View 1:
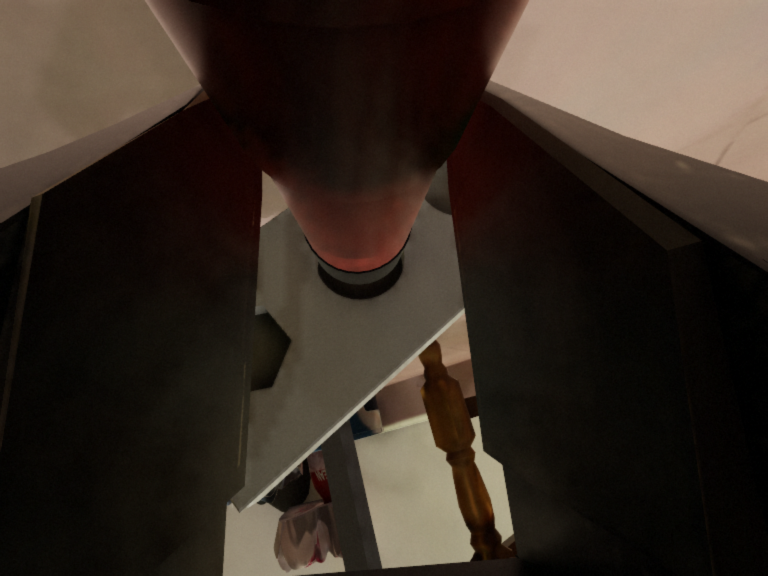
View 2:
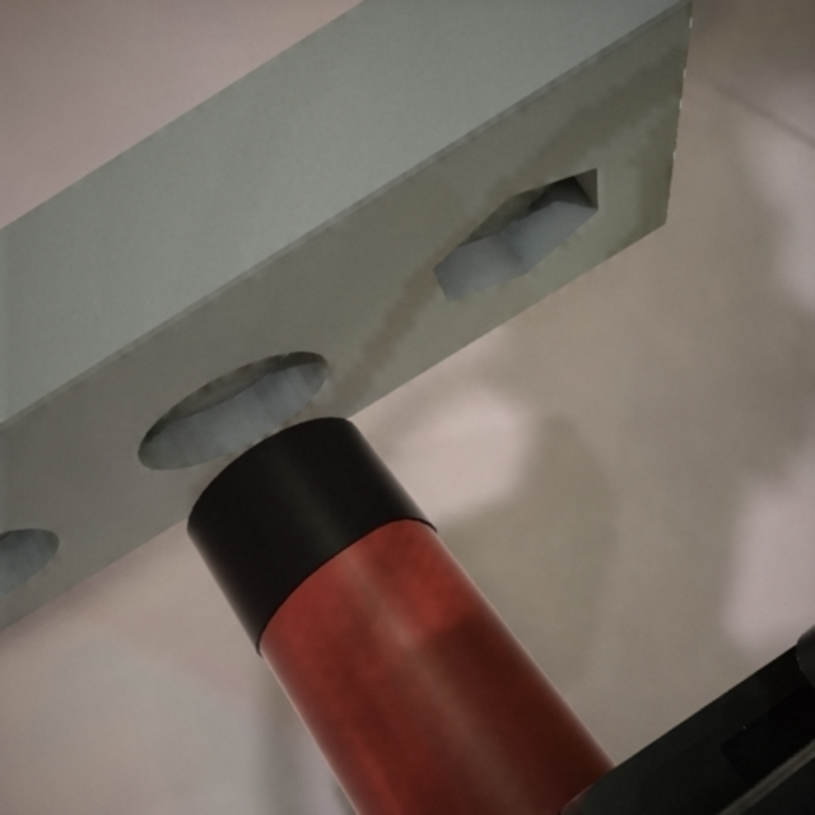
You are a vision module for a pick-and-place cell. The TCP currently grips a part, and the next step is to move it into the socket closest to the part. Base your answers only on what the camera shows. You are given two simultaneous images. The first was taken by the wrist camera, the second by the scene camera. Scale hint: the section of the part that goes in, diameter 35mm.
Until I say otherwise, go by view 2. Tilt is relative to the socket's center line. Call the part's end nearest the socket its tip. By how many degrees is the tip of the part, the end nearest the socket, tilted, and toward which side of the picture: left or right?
5° to the left
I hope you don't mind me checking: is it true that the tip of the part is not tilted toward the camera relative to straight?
Yes
